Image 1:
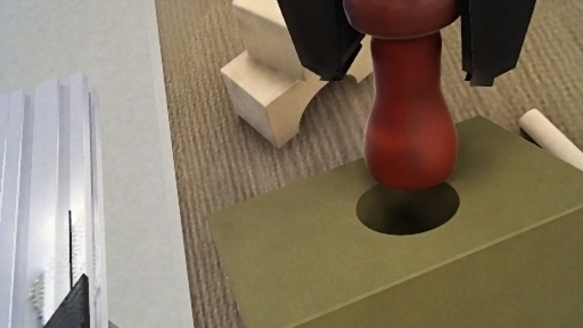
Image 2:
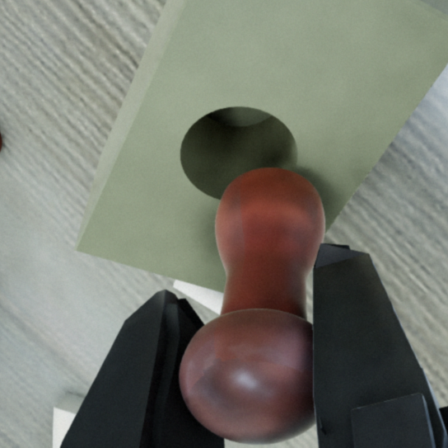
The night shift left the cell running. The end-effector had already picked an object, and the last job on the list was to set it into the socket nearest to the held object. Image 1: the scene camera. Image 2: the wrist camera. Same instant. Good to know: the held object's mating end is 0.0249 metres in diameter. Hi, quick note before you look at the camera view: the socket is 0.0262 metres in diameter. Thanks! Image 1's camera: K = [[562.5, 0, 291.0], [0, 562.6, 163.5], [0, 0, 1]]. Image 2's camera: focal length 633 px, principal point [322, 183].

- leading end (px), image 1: [410, 165]
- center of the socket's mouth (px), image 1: [406, 203]
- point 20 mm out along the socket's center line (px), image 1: [396, 135]
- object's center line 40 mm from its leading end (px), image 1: [404, 26]
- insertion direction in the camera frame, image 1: [0.22, 0.85, 0.48]
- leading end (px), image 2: [271, 206]
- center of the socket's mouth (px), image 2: [239, 157]
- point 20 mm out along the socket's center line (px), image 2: [240, 214]
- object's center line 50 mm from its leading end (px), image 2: [258, 390]
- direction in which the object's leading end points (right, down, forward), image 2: [-0.02, -0.61, 0.79]
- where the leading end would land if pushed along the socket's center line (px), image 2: [271, 200]
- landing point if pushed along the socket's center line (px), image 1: [411, 173]
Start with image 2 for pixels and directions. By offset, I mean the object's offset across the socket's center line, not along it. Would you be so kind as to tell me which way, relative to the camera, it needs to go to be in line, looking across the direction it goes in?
Toward the camera
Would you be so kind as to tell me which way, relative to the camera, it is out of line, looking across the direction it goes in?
Away from the camera
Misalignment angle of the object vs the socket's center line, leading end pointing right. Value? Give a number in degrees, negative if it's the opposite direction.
5
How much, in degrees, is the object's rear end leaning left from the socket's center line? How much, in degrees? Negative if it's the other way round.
5
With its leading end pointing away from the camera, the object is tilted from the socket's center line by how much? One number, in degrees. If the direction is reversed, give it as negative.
0
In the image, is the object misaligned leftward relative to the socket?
No
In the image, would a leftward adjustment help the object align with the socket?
Yes
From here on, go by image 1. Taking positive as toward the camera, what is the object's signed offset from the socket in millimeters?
-14.5 mm
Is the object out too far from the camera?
Yes
